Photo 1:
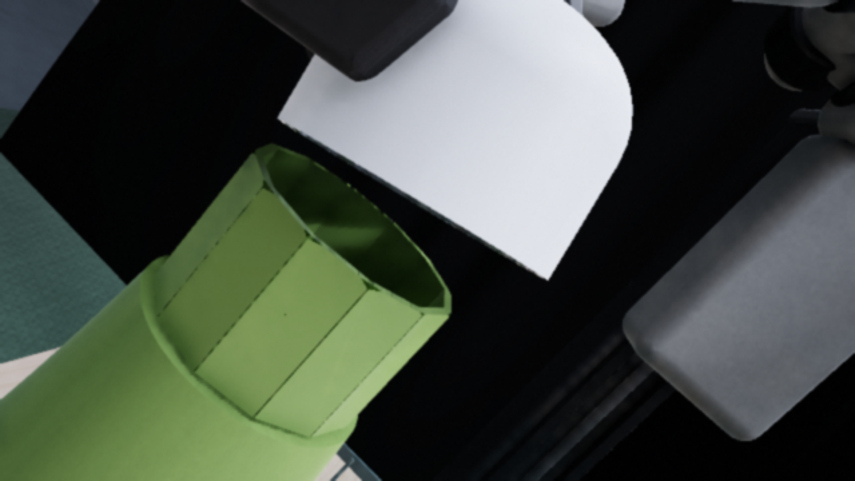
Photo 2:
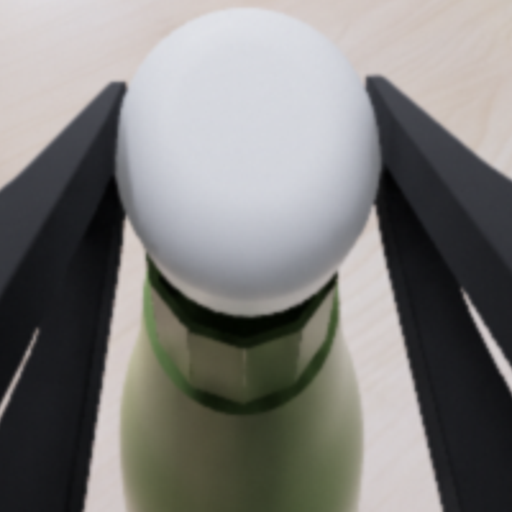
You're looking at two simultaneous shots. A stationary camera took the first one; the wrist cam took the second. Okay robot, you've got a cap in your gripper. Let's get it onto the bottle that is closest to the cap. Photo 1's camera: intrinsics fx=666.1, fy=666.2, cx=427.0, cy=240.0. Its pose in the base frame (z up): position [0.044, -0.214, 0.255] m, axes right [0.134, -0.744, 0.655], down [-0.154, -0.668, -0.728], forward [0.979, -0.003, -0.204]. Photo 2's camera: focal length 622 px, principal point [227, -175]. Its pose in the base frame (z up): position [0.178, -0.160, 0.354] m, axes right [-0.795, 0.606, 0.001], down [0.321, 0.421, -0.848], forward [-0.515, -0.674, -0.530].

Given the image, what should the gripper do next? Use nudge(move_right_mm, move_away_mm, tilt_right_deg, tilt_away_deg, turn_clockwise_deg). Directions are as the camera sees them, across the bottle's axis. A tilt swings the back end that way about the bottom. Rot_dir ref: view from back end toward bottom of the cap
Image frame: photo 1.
nudge(-3.4, 4.2, 11, -11, 0)
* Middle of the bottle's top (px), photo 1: [359, 227]
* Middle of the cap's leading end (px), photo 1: [412, 202]
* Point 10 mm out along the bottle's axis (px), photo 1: [403, 177]
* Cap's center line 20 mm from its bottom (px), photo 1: [484, 79]
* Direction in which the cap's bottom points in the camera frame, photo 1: [-0.50, 0.86, 0.03]
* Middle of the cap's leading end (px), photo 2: [246, 169]
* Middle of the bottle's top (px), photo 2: [241, 224]
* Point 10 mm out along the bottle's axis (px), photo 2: [242, 195]
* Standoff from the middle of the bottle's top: 8.9 mm
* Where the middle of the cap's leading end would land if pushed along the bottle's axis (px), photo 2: [245, 194]
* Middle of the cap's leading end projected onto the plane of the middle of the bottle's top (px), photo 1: [372, 248]
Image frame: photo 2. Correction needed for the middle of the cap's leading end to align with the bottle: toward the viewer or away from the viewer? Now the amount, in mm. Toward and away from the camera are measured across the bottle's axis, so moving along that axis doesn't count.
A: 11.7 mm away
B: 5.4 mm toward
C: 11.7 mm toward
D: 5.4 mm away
B
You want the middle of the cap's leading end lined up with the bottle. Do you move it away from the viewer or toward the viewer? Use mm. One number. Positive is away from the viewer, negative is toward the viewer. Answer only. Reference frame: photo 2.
-5.4
